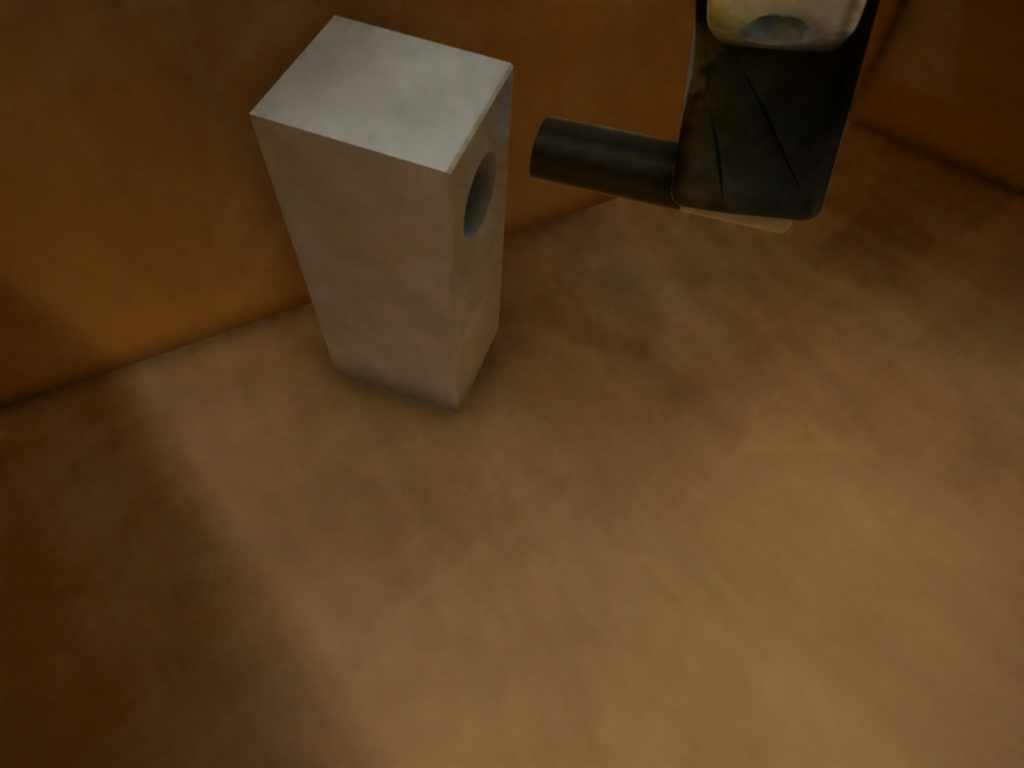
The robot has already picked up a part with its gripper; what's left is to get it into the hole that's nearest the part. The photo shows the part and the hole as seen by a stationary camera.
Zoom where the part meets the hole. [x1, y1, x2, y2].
[400, 0, 770, 370]
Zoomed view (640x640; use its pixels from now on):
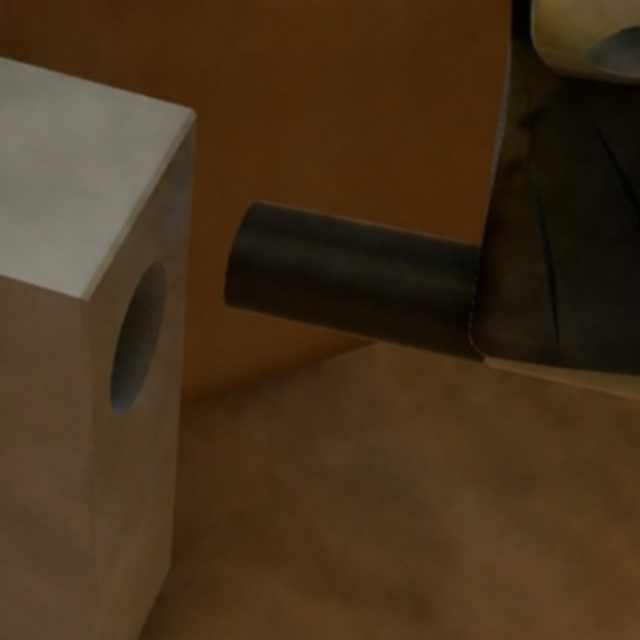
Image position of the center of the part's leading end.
(237, 254)
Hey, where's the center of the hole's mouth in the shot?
(139, 340)
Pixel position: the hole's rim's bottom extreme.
(119, 417)
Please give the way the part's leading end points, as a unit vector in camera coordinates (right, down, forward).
[-0.94, -0.27, 0.19]
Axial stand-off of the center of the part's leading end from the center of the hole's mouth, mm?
6.7 mm
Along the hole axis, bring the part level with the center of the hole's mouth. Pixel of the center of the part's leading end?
(173, 235)
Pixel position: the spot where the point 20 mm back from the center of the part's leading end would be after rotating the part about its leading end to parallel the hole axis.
(435, 310)
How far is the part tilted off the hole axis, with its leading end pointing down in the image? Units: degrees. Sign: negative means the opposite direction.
+3
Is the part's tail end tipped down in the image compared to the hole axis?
no
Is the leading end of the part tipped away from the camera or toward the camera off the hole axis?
away
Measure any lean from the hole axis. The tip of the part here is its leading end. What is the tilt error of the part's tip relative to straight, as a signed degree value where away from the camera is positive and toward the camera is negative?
+3°
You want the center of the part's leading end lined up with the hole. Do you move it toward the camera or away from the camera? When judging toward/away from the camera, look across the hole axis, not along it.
toward
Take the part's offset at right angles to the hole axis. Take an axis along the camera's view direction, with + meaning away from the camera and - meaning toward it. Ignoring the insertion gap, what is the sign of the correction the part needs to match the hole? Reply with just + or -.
-
